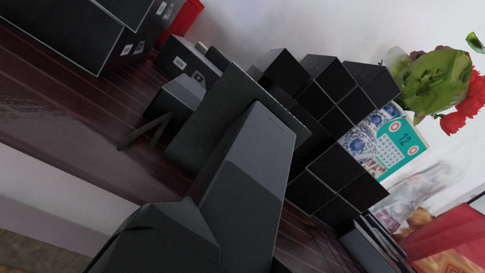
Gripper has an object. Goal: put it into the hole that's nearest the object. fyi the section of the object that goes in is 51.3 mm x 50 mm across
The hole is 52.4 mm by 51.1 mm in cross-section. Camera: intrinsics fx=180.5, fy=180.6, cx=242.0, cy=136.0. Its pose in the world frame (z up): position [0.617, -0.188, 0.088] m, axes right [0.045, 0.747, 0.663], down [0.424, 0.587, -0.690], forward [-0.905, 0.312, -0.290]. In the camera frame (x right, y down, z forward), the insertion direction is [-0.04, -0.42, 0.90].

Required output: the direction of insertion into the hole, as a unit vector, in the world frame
[-1.00, 0.00, 0.00]
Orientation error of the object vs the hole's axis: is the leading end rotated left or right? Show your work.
Leading end at x=261, y=130
50 mm back along its center line: x=245, y=167
If it were straight, that would be at x=270, y=156
The difference has a component of 28.0 px left
At about 1.27 px/mm, that's 28.0 / 1.27 = 22.0 mm
Its rear end leans asin(22.0 / 50) = 26° that way, so its leading end points right
So: Right
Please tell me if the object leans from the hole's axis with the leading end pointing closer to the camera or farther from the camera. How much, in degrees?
Closer, 9°
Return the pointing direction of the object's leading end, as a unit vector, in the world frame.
[-0.89, 0.10, 0.45]
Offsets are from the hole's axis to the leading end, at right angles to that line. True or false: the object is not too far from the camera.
True
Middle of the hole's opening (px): x=257, y=130
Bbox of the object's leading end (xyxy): [229, 98, 297, 154]
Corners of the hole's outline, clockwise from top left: x=255, y=97, x=290, y=127, x=259, y=158, x=224, y=132
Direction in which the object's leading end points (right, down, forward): [0.33, -0.63, 0.70]
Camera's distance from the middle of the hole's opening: 19.9 cm
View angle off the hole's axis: 24°
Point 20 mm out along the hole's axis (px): x=260, y=138
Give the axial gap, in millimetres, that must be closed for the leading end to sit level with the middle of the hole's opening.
Can't tell exactly at this size: probably 3 to 24 mm. A closer look would settle it.
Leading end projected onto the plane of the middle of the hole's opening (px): x=259, y=124
